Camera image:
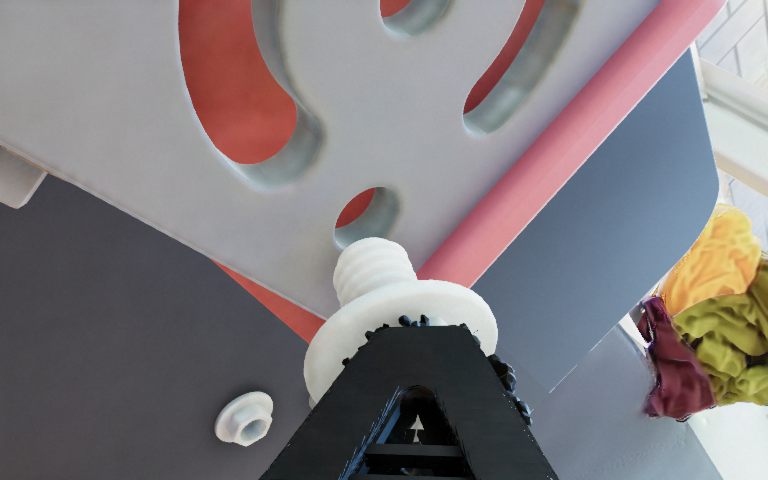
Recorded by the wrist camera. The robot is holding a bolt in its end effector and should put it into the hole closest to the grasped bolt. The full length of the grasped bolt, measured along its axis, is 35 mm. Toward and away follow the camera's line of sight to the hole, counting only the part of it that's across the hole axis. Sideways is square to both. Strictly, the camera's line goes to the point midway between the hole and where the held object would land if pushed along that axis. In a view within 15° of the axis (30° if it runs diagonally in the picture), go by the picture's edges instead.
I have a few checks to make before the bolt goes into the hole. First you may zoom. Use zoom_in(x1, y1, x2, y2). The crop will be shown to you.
zoom_in(230, 110, 520, 400)
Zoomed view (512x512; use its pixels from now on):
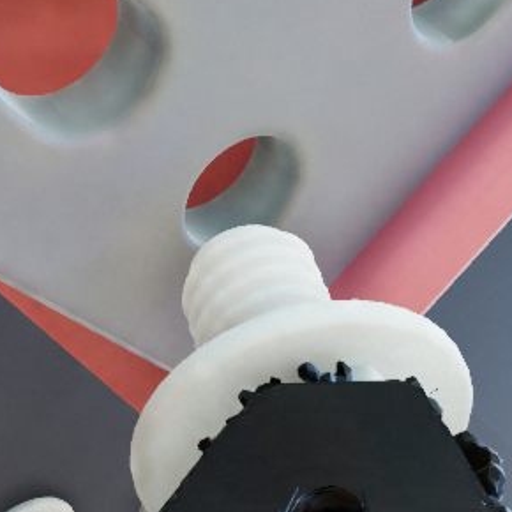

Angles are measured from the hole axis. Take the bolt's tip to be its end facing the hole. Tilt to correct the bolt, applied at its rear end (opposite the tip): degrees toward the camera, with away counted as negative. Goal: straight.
-10°

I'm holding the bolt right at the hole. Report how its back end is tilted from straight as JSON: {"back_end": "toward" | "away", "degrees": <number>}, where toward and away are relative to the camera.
{"back_end": "toward", "degrees": 10}

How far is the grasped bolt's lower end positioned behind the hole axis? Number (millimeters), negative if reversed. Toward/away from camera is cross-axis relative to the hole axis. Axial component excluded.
-2

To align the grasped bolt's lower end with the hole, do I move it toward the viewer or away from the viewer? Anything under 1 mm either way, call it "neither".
away
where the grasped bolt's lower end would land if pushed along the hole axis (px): [199, 221]
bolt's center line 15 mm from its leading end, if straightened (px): [327, 350]
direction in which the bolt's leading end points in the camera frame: [-0.26, -0.65, 0.72]

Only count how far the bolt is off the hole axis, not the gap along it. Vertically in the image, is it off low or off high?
Low

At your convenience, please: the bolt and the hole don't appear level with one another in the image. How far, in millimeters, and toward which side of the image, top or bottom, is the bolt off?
Toward the bottom, 6 mm

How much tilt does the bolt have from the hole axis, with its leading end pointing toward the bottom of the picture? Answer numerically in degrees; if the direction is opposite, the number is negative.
-17
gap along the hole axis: 9 mm
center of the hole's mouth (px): [243, 195]
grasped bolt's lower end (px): [246, 268]
